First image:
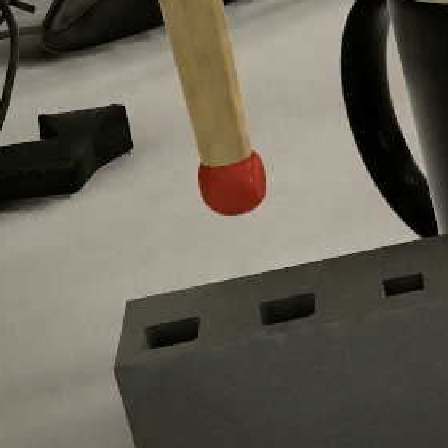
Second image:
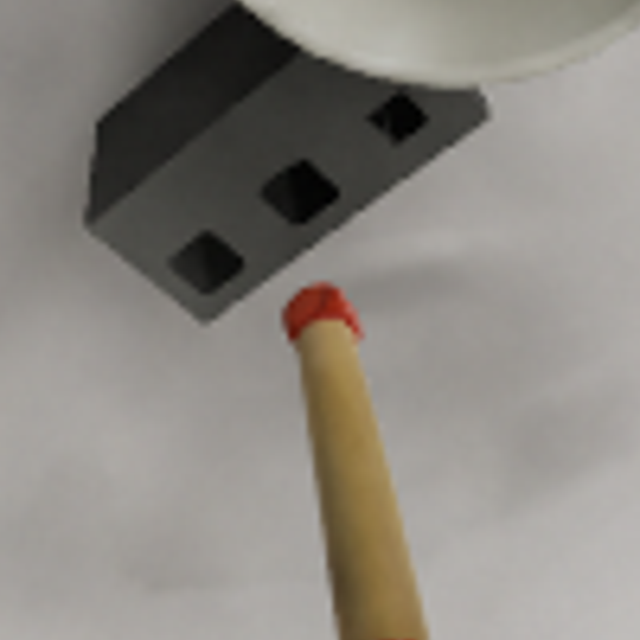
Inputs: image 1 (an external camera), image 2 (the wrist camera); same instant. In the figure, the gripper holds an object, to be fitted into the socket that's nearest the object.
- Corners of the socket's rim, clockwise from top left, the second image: [254, 191], [302, 154], [343, 194], [296, 229]
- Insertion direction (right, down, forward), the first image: [0.24, 0.91, 0.34]
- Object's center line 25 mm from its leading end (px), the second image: [335, 389]
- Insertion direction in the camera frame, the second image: [0.02, -0.76, 0.65]
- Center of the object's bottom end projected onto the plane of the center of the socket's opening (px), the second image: [308, 223]
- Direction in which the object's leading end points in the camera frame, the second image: [-0.04, -0.76, 0.64]
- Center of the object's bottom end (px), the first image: [238, 208]
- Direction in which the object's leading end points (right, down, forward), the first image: [0.20, 0.90, 0.39]
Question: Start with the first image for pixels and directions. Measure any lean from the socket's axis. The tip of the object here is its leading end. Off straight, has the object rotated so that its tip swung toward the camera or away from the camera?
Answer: Away from the camera
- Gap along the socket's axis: 28 mm
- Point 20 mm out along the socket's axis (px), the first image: [264, 225]
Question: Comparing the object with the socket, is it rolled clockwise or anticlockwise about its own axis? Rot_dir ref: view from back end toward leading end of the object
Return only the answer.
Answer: Clockwise
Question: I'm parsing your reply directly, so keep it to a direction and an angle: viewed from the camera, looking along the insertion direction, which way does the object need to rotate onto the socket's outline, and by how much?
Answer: counterclockwise 11°
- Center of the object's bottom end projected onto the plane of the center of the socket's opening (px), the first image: [269, 325]
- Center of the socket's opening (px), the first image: [286, 309]
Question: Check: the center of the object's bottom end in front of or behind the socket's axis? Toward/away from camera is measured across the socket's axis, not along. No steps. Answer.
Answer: In front
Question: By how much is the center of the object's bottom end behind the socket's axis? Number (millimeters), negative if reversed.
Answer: -6
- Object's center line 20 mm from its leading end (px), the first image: [219, 121]
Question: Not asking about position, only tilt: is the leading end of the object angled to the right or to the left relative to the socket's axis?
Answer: Left
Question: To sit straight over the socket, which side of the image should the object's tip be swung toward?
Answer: Right
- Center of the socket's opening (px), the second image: [299, 193]
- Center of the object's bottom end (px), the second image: [318, 303]
